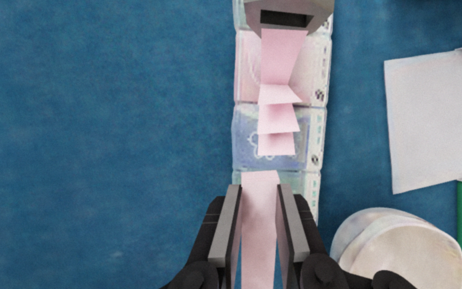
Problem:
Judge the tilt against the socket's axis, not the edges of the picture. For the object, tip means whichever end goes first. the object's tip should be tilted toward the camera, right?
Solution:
no
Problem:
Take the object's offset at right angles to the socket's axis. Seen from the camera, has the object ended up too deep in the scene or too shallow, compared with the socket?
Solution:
Too deep
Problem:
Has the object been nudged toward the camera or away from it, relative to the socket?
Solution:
Away from it
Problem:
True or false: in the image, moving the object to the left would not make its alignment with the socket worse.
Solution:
False
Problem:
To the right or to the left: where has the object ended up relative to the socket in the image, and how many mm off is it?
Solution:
To the left, 9 mm
